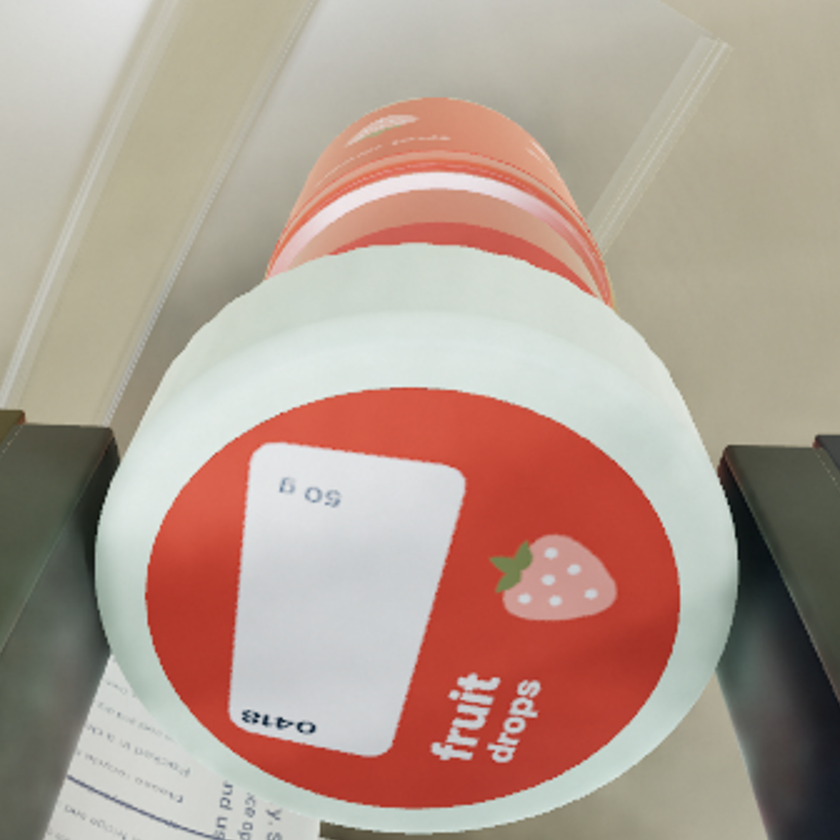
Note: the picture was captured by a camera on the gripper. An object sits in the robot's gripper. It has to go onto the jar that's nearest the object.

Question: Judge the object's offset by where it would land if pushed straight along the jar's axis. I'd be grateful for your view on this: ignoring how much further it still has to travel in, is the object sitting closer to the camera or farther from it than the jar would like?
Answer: closer

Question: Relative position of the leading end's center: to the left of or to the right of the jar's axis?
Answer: left
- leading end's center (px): (417, 516)
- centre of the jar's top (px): (439, 409)
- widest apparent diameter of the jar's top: 384 px
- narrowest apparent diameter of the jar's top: 344 px
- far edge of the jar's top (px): (442, 570)
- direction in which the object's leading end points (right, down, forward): [0.02, -0.42, 0.91]
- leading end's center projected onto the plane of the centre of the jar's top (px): (417, 390)
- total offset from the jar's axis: 4 mm
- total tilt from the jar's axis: 1°
